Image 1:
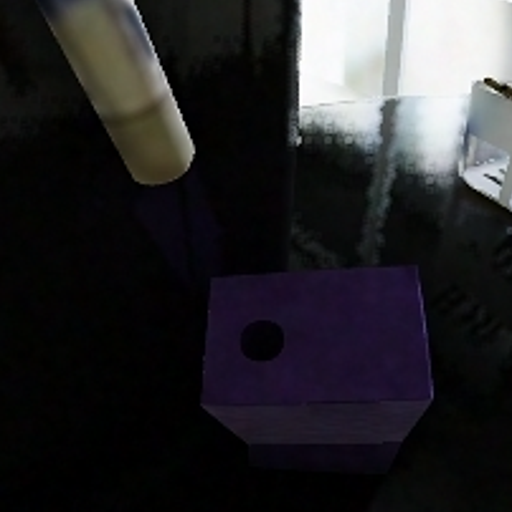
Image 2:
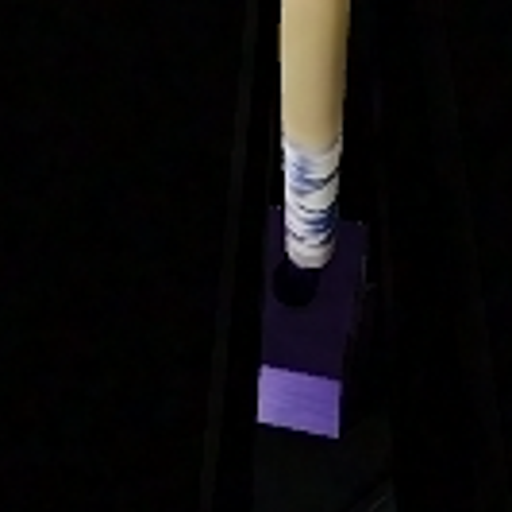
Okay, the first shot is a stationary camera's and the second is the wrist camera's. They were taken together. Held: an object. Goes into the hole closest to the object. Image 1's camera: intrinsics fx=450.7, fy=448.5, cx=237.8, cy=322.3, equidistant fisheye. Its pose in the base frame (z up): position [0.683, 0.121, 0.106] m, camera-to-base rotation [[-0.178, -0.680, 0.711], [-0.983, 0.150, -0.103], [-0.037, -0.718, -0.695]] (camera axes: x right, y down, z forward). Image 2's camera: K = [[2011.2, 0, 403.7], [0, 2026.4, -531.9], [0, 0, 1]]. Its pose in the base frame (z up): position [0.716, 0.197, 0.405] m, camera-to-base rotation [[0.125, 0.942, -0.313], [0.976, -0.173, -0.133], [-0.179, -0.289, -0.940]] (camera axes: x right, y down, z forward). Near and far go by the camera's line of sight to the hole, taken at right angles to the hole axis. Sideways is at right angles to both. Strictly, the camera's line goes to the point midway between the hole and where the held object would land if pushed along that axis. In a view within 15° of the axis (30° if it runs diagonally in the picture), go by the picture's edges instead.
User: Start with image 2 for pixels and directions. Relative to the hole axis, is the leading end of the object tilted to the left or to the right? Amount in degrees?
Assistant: 1° left
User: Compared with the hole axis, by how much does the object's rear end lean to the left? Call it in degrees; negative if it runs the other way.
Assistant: -1
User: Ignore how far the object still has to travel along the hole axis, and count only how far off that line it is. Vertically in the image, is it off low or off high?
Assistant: Low
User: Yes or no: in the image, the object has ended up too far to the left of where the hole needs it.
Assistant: No
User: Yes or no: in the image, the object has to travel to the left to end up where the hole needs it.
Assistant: Yes
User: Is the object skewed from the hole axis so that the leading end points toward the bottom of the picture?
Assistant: No
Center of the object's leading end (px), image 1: [165, 167]
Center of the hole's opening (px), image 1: [262, 340]
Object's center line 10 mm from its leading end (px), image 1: [130, 94]
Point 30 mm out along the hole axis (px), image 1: [218, 244]
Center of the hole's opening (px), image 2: [295, 282]
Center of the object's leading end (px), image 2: [311, 243]
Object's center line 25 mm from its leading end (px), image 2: [311, 207]
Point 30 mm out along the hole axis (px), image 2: [293, 229]
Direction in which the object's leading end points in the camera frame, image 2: [-0.04, 0.53, 0.85]
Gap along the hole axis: 40 mm
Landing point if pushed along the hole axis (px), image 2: [311, 312]
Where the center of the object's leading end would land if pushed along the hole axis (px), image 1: [242, 319]
